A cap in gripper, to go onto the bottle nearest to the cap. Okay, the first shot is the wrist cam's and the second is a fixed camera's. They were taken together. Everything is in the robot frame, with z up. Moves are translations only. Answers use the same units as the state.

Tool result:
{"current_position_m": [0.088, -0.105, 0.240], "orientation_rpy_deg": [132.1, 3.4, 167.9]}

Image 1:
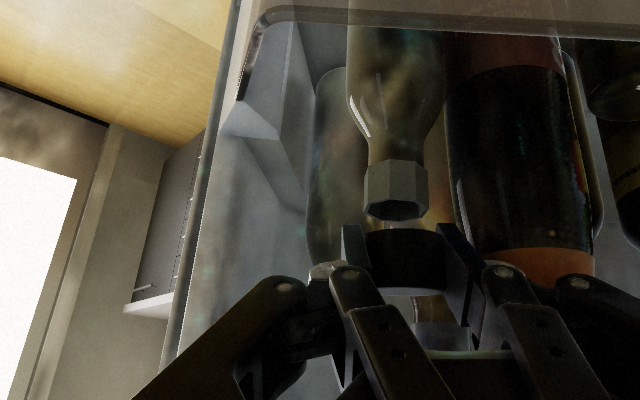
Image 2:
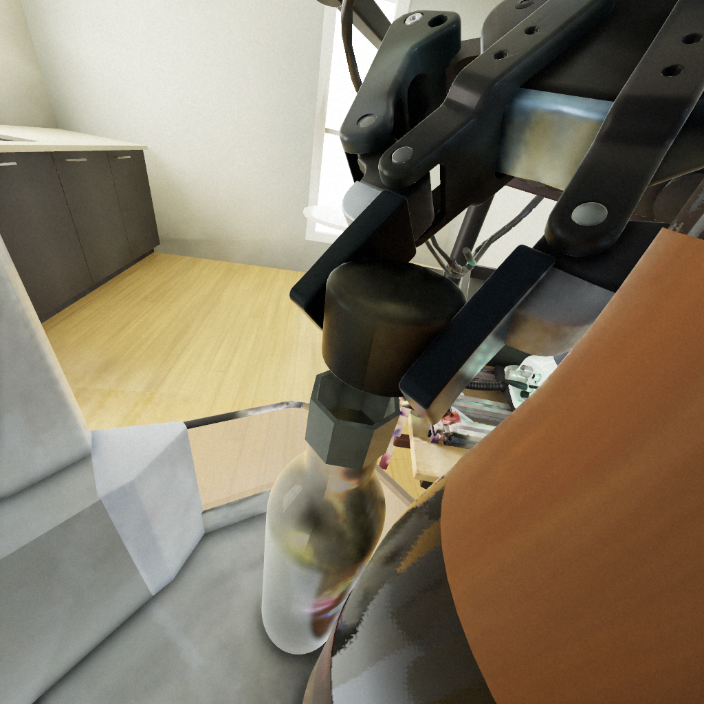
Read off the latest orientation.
[132.1, 3.4, 167.9]
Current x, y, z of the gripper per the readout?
[0.088, -0.105, 0.240]
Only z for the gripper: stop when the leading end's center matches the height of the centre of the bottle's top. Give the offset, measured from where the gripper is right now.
[0.000, 0.000, -0.012]
